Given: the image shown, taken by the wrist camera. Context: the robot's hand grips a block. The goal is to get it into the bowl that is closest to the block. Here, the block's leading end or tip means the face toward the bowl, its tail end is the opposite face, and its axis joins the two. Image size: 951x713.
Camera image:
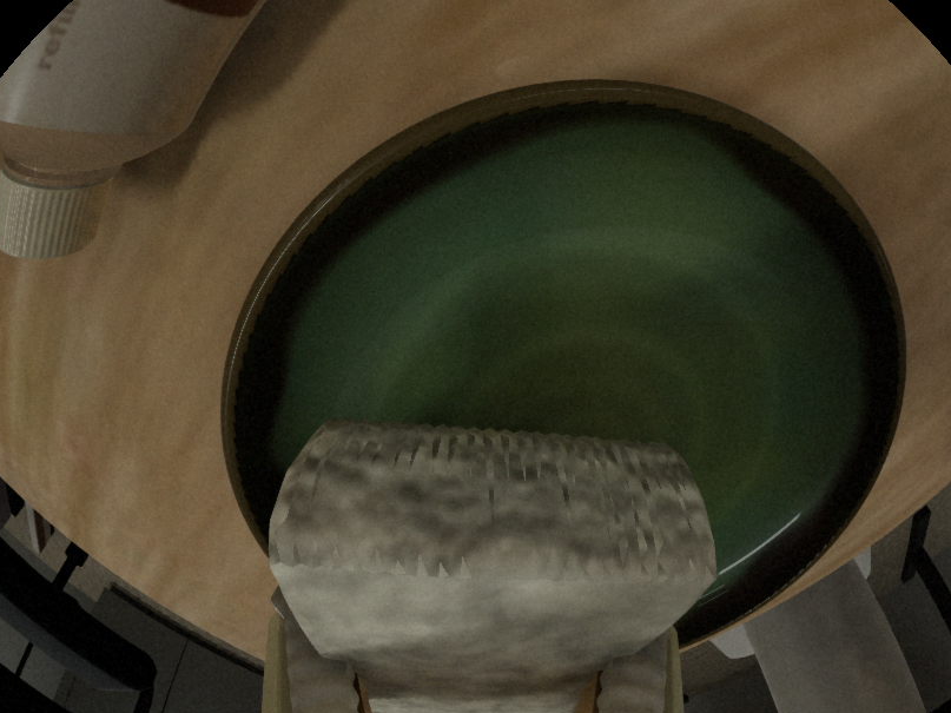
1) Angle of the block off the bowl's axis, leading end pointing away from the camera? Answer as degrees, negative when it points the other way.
-4
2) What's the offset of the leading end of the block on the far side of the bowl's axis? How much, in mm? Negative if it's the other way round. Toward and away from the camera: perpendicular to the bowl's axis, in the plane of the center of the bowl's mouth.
4.7
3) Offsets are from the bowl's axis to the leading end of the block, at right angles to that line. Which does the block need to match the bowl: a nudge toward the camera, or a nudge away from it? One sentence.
It needs a nudge toward the camera.
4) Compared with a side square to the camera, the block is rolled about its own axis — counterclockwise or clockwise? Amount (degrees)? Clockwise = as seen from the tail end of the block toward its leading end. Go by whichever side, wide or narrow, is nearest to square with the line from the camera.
clockwise, 5°
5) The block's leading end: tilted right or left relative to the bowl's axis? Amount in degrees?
right, 1°
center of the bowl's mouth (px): (609, 532)
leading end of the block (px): (478, 582)
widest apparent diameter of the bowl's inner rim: 674 px
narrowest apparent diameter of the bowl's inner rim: 552 px
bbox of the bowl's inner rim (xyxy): [235, 103, 898, 671]
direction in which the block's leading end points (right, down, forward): [0.00, -0.68, 0.73]
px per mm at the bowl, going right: 3.7
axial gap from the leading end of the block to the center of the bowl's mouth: 7.4 mm
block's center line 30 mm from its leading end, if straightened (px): (477, 689)
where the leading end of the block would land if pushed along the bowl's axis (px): (478, 560)
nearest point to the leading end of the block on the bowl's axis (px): (615, 554)
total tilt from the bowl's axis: 5°
